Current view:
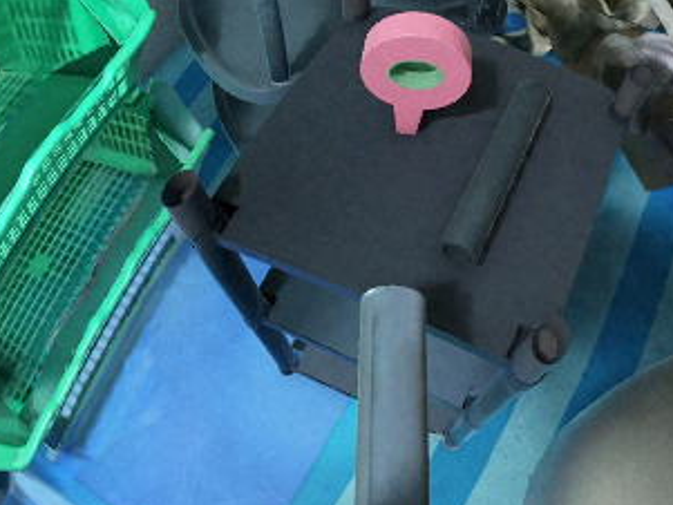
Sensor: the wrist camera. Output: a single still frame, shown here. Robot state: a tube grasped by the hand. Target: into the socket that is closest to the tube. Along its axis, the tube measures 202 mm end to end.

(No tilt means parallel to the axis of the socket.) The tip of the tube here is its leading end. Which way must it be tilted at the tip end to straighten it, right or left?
right
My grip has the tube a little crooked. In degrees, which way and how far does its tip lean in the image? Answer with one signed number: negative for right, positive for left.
4.6°
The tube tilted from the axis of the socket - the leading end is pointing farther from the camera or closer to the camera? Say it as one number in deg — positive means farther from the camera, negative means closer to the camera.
16.0
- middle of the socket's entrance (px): (415, 75)
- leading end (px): (393, 299)
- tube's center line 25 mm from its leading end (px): (393, 339)
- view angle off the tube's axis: 52.1°
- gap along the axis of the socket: 169 mm
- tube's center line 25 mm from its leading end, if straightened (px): (388, 344)
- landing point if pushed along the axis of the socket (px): (416, 72)
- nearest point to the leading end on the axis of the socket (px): (392, 301)
